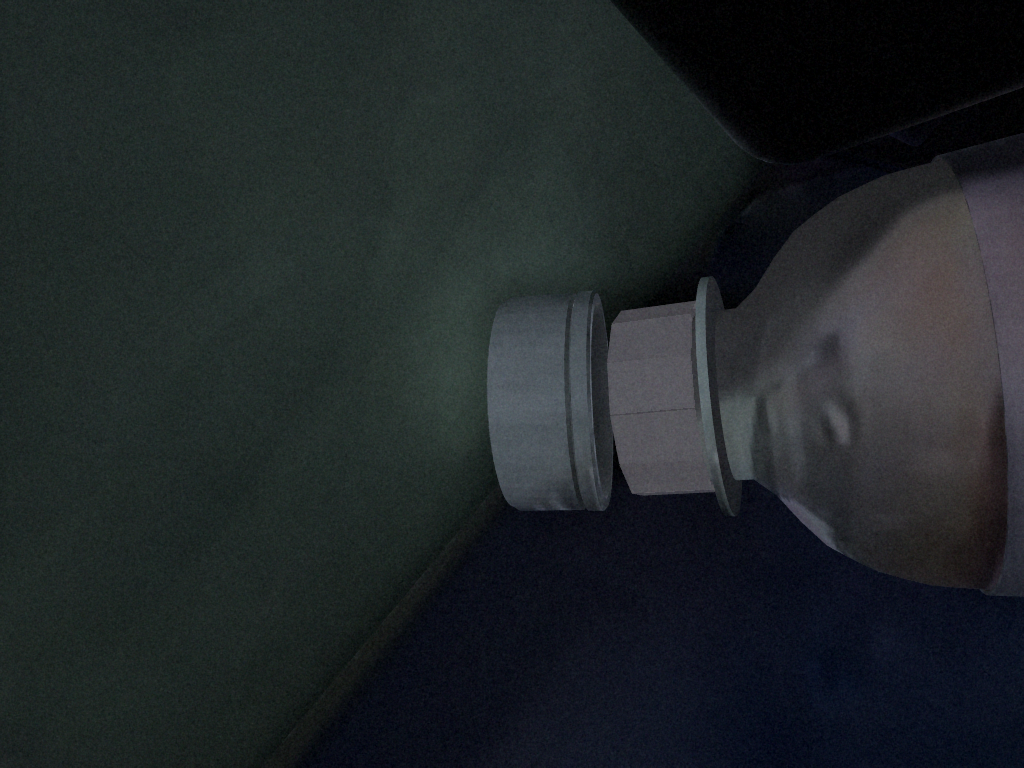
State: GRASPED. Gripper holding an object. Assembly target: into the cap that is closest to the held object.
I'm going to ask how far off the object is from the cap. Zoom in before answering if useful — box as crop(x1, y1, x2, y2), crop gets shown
crop(414, 60, 1024, 670)
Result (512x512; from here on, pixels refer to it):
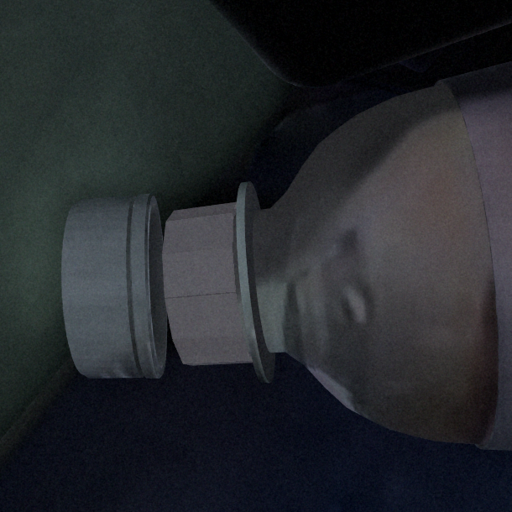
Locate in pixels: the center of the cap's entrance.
[158, 284]
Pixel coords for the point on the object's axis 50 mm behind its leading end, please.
[448, 263]
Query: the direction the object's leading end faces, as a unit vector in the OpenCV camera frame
[-0.93, 0.10, 0.36]
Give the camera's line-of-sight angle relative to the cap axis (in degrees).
84 deg
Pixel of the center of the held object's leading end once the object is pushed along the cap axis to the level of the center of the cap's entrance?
[159, 289]
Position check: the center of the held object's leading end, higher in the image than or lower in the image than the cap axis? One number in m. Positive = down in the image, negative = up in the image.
0.0010
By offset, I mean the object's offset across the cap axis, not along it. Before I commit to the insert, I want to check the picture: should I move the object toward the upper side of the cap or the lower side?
Move it toward the upper side in the picture.
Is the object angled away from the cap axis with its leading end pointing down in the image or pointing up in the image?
Down
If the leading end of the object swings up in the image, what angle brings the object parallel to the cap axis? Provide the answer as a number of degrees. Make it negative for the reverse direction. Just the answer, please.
3
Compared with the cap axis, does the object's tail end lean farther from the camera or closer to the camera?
Closer
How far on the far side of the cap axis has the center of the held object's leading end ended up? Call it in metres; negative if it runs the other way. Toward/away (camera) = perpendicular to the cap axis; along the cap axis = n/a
0.0017
